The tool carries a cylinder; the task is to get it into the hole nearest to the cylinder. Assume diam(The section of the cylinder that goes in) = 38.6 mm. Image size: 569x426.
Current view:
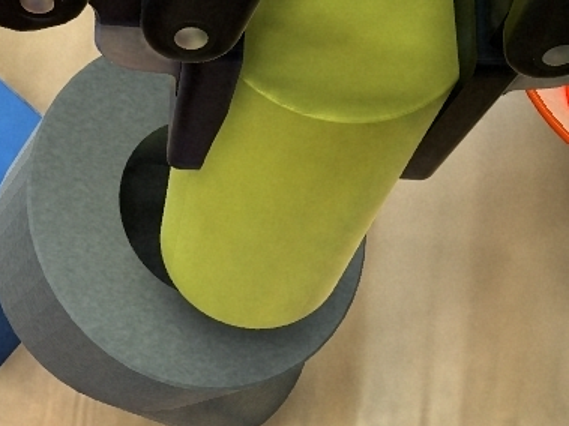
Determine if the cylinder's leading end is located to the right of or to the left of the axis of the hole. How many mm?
Right, 6.6 mm
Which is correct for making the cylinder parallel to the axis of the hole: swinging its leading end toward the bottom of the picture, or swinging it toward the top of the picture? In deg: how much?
Up, 11°
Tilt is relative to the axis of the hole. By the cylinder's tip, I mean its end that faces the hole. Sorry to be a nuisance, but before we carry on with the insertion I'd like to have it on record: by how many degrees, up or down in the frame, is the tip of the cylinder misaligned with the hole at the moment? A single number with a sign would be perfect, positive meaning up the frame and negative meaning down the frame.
-11°
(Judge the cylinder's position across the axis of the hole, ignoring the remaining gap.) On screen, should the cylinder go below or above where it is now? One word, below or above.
above
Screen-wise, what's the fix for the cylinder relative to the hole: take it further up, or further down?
Take it further up on the screen.
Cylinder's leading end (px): [251, 243]
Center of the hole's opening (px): [206, 208]
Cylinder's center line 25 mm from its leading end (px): [274, 182]
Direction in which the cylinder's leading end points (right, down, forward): [-0.02, 0.34, 0.94]
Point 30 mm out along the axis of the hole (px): [272, 160]
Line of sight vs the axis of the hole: 30°
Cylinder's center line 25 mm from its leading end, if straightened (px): [312, 207]
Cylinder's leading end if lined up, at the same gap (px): [221, 197]
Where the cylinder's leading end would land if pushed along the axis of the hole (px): [235, 253]
